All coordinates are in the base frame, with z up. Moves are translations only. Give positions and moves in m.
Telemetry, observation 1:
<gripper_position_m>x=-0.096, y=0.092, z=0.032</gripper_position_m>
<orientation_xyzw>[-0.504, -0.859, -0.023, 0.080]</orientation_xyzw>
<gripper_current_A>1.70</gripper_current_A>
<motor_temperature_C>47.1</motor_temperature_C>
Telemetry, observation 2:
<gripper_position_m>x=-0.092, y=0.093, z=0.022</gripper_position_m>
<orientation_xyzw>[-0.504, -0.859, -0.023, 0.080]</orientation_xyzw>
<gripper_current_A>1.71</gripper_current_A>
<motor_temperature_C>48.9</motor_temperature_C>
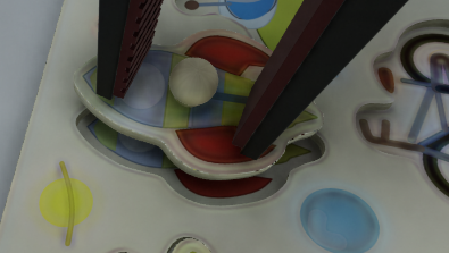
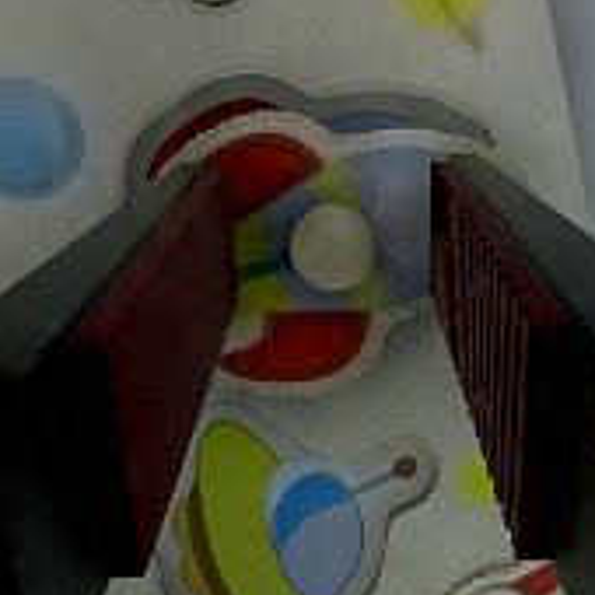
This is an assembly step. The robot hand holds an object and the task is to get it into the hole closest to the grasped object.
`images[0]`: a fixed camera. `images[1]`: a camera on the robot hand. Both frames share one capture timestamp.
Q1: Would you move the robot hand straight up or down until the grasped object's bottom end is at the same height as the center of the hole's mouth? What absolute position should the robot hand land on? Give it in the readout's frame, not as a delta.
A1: x=-0.092, y=0.093, z=0.016
